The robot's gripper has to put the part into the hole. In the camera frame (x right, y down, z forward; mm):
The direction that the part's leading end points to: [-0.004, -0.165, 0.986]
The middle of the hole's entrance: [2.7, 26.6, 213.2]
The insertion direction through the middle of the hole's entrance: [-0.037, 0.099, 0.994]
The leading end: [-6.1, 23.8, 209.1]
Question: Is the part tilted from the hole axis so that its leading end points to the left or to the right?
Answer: right
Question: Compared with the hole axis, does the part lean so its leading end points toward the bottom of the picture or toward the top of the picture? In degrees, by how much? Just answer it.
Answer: 15° up
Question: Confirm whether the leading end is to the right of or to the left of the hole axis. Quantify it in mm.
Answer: 8.9 mm left
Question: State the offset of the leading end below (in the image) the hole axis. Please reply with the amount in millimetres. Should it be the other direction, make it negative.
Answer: -2.4
